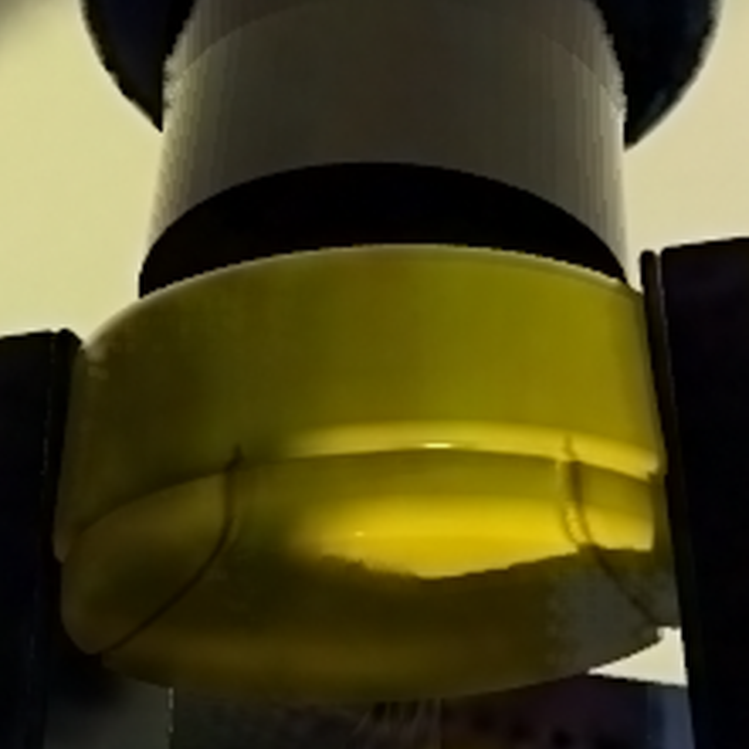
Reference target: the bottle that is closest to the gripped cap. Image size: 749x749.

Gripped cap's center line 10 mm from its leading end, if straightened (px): (371, 522)
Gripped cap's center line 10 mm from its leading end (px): (385, 531)
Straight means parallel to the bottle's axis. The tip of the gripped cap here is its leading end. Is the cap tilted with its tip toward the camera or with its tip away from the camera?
It's tilted 8° with its tip toward the camera.
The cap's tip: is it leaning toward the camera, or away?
toward
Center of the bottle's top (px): (384, 313)
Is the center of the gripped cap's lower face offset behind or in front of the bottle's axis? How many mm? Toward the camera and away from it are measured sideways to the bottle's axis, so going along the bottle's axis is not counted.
2.1 mm behind
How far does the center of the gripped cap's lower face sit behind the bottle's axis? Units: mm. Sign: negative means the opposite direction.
2.1
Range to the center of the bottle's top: 12.5 cm
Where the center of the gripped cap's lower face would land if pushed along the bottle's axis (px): (382, 330)
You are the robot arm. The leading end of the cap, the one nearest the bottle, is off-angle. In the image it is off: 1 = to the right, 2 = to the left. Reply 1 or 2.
2
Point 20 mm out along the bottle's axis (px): (366, 606)
